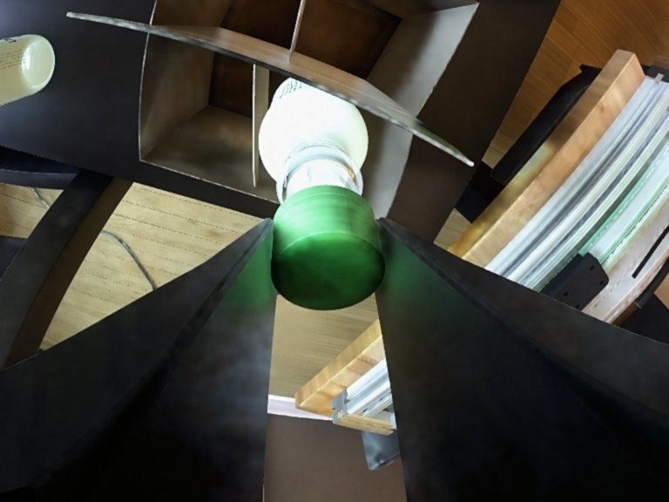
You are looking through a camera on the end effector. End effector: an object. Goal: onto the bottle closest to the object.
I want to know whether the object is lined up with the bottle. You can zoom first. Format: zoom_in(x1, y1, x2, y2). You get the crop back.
zoom_in(250, 190, 390, 330)
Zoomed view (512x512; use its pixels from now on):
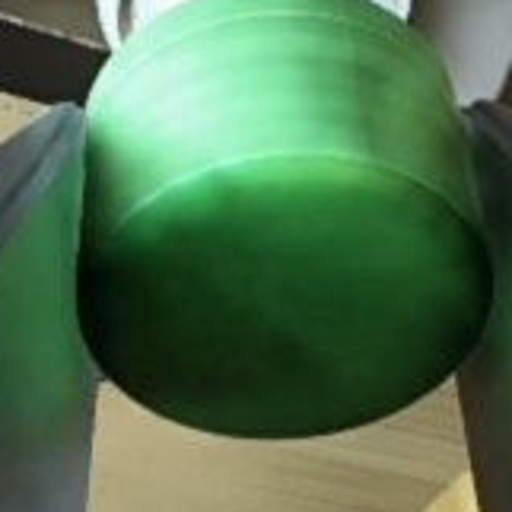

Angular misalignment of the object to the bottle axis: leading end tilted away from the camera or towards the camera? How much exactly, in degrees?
9 deg towards

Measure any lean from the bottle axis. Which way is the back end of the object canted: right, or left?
It's canted left.

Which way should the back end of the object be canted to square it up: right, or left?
It should be canted right.

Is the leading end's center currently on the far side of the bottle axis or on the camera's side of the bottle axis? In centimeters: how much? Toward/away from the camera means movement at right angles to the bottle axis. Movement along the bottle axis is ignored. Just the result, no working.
0.07 cm to the far side

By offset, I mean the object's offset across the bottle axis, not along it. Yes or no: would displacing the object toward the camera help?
Yes
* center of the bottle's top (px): (270,96)
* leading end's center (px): (272,139)
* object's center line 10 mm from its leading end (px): (280,241)
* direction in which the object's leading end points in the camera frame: [-0.08, -0.68, 0.73]
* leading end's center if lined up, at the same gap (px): (275,130)
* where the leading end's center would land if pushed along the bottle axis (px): (267,105)
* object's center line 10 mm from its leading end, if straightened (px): (283,222)
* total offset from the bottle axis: 0.08 cm
